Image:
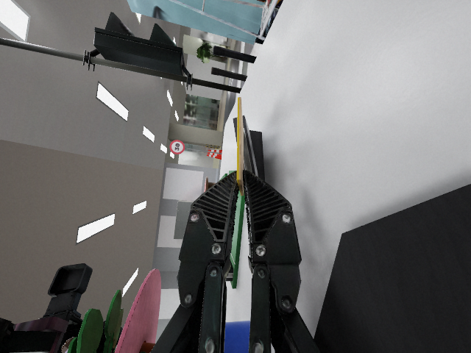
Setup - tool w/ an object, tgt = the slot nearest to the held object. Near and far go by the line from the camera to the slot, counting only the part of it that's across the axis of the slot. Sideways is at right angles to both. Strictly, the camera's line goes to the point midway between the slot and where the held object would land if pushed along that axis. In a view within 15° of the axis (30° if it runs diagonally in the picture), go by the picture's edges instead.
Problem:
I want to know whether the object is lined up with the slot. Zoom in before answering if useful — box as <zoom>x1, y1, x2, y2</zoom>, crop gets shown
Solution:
<zoom>180, 110, 290, 220</zoom>
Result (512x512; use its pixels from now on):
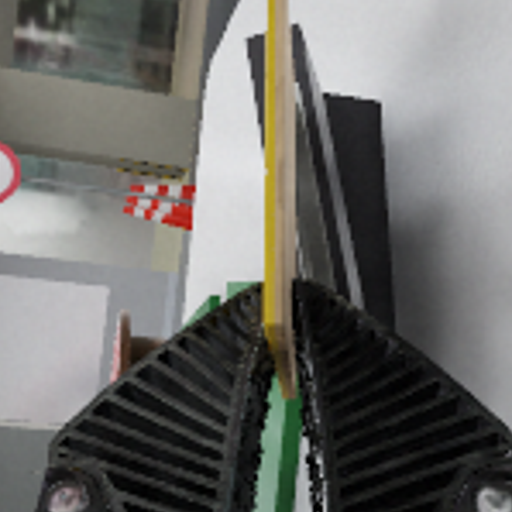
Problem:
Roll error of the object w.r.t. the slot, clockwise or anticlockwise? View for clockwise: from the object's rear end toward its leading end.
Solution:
Clockwise
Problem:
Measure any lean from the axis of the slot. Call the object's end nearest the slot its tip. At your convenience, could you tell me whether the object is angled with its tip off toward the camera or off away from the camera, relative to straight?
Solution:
Away
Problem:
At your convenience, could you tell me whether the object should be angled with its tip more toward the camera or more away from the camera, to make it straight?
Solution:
Toward
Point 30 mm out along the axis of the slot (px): (280, 178)
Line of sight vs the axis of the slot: 27°
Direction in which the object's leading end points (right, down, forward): [0.08, 0.33, 0.94]
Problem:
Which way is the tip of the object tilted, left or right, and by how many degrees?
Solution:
Left, 9 degrees
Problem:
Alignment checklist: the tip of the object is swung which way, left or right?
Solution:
left
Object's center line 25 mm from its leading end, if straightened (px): (260, 186)
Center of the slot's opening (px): (312, 242)
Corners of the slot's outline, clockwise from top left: (276, 107), (299, 100), (354, 400), (326, 405)
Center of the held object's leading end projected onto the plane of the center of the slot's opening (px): (293, 247)
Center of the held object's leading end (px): (289, 239)
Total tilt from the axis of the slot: 10°
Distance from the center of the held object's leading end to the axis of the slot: 4.3 mm
